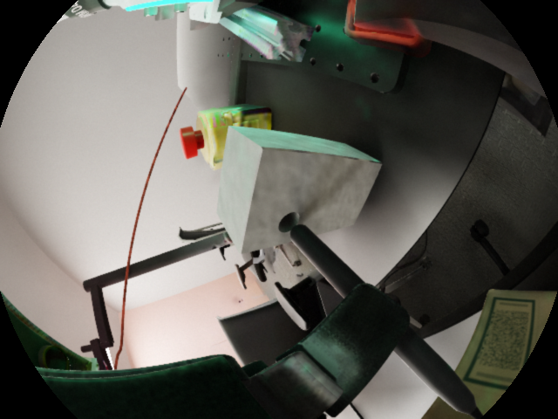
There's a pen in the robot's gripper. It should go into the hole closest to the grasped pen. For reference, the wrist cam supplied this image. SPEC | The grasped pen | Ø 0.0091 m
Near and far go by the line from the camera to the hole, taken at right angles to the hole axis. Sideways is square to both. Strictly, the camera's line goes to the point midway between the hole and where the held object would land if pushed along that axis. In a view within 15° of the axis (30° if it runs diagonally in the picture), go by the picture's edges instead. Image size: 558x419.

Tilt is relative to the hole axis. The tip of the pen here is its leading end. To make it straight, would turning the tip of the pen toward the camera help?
Yes
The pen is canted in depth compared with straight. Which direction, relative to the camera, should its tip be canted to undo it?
Toward the camera
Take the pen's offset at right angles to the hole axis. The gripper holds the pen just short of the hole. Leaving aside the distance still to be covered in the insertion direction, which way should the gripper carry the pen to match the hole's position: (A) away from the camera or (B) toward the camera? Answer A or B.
B
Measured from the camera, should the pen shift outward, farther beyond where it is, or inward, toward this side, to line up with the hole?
Inward
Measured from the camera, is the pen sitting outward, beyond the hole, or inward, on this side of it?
Outward
